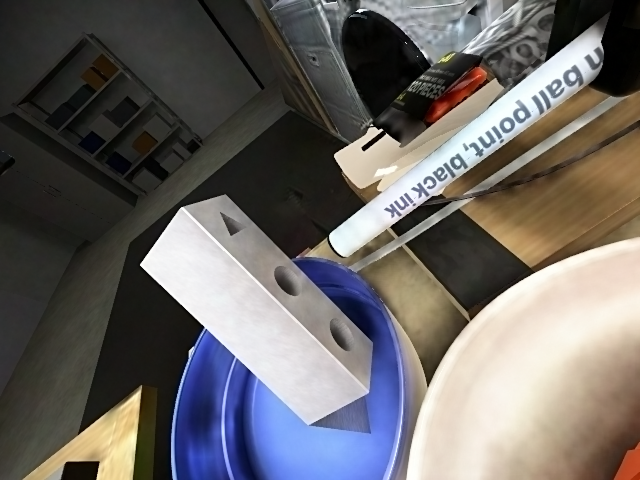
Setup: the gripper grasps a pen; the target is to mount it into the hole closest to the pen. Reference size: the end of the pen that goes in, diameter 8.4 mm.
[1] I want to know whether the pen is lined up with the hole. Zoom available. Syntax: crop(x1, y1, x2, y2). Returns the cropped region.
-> crop(210, 220, 410, 420)
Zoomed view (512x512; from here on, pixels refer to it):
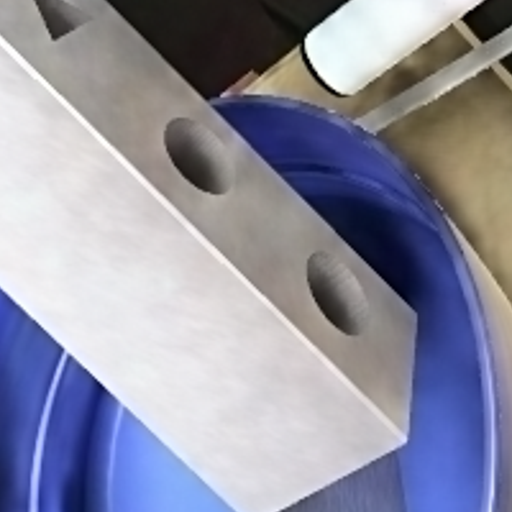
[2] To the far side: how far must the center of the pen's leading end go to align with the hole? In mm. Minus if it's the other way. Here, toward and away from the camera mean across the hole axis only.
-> -4.5
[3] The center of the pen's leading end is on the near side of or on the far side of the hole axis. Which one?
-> Far side
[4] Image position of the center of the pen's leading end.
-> [322, 70]
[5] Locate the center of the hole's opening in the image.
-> [201, 155]
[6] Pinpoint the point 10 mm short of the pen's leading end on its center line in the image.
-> [391, 17]
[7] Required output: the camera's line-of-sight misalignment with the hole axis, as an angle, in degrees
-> 56°
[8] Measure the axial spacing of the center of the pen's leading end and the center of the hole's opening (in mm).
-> 16.6 mm
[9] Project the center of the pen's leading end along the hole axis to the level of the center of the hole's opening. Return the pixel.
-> [227, 153]
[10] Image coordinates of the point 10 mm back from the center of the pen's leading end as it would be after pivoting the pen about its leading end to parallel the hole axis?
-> [387, 12]
